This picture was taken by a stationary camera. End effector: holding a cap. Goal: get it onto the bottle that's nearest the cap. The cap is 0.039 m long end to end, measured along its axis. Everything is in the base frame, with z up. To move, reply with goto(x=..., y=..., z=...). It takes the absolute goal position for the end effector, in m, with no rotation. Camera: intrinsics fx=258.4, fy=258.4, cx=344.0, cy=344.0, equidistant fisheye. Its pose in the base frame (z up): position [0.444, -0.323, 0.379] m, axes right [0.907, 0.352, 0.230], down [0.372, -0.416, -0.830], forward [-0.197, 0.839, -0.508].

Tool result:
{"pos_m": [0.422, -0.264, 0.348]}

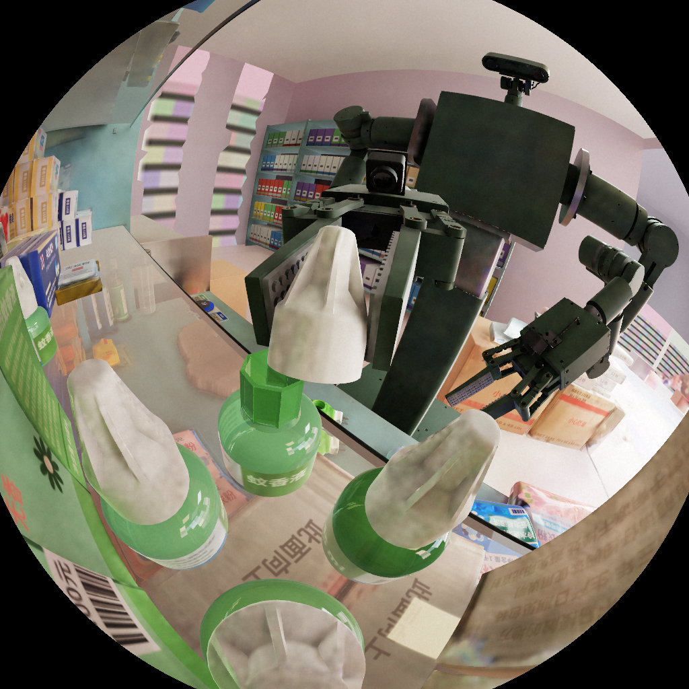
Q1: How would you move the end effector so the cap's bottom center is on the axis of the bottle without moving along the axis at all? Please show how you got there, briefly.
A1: Now at [0.422, -0.264, 0.348]
Move by [-0.013, -0.001, 0.000]
x: 0.422 - 0.013 = 0.409
y: -0.264 - 0.001 = -0.265
z: 0.348 + 0.000 = 0.348
=> goto(x=0.409, y=-0.265, z=0.348)
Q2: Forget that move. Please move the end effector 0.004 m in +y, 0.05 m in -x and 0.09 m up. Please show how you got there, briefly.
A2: Now at [0.422, -0.264, 0.348]
Move by [-0.050, 0.004, 0.090]
x: 0.422 - 0.050 = 0.372
y: -0.264 + 0.004 = -0.260
z: 0.348 + 0.090 = 0.438
=> goto(x=0.372, y=-0.260, z=0.438)
